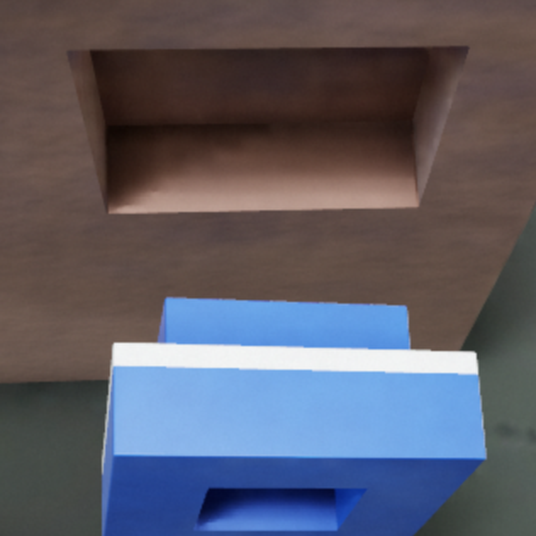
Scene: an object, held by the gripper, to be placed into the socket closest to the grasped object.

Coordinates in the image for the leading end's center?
(270, 348)
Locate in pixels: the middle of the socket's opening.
(267, 139)
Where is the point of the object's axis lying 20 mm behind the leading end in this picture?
(276, 488)
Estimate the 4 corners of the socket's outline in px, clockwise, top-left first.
(66, 50), (469, 46), (418, 207), (106, 213)
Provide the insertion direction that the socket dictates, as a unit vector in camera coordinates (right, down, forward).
[-0.05, -0.96, 0.26]
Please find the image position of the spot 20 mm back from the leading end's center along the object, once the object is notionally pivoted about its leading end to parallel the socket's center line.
(276, 491)
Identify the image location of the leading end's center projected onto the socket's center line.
(274, 302)
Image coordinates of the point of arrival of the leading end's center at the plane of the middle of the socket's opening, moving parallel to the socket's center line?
(264, 199)
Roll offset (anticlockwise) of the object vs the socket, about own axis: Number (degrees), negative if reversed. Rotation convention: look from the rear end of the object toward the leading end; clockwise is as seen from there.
-7
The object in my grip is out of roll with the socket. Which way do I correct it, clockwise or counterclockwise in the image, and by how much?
Counterclockwise, by 7°.
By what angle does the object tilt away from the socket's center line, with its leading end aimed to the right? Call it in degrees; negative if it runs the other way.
0
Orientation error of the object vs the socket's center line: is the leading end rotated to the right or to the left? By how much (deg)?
0°
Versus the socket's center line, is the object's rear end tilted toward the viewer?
yes
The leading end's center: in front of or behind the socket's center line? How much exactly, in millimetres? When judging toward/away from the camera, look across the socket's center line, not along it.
behind, 18.6 mm
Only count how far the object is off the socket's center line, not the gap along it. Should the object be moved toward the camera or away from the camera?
toward the camera
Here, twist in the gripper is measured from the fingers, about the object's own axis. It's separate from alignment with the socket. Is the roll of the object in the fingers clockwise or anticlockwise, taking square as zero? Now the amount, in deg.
clockwise, 9°
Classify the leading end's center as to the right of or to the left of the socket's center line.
left
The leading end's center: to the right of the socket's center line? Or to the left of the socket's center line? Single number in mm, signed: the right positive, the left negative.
-0.7
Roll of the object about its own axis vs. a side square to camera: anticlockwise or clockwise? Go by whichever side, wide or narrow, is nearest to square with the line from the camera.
clockwise
